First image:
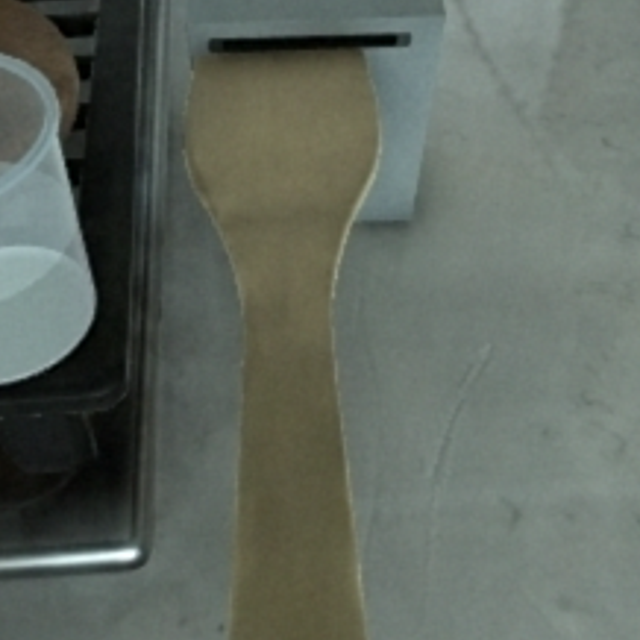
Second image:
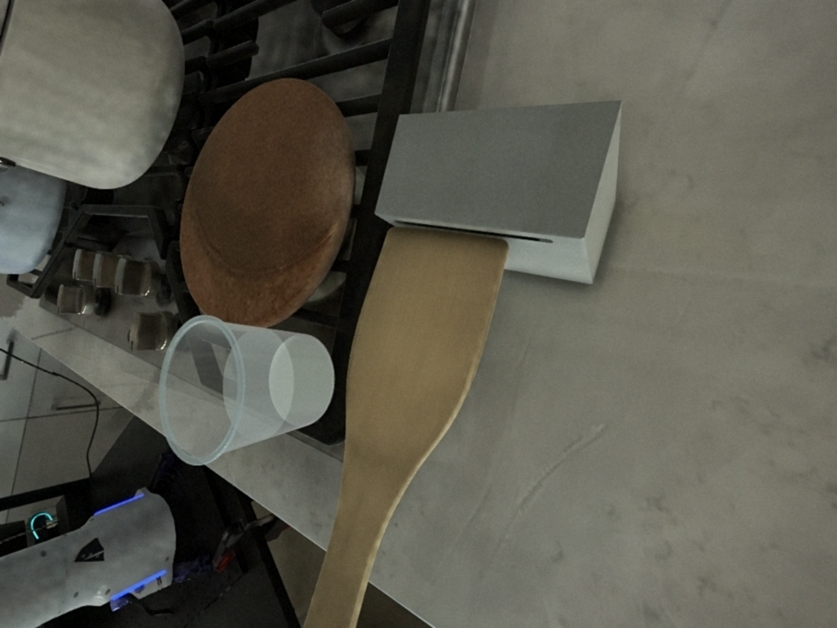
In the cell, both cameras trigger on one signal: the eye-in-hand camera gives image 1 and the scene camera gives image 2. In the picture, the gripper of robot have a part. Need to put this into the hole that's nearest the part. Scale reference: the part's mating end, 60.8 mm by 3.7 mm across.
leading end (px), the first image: [278, 54]
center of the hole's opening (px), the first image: [309, 42]
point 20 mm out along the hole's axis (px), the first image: [310, 75]
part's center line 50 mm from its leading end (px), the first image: [281, 130]
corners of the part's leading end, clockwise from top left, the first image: [200, 53], [357, 45], [356, 54], [201, 62]
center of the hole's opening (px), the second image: [464, 230]
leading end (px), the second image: [444, 231]
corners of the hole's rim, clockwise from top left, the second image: [401, 221], [538, 238], [540, 241], [406, 224]
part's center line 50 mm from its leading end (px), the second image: [413, 341]
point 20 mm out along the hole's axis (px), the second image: [452, 277]
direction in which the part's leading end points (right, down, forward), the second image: [0.28, -0.96, 0.04]
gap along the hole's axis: 0.1 cm
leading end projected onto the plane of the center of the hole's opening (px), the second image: [445, 229]
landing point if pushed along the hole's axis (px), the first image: [278, 53]
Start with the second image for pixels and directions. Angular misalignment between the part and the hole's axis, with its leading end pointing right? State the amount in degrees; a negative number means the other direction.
1
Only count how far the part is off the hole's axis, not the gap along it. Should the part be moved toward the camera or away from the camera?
toward the camera
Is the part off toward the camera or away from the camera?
away from the camera
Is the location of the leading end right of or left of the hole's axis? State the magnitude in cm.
left, 0.8 cm
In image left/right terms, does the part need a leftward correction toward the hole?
No
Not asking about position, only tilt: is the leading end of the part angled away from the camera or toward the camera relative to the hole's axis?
away
